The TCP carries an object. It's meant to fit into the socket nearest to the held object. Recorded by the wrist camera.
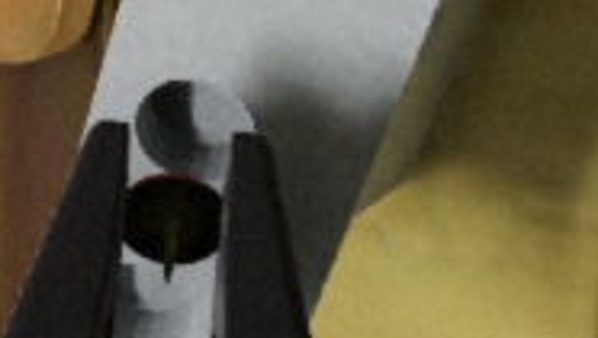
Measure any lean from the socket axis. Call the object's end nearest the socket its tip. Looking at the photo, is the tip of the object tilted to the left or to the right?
To the left.
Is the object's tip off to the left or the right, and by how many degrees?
The left, 7°
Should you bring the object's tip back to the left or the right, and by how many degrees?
The right, 7°
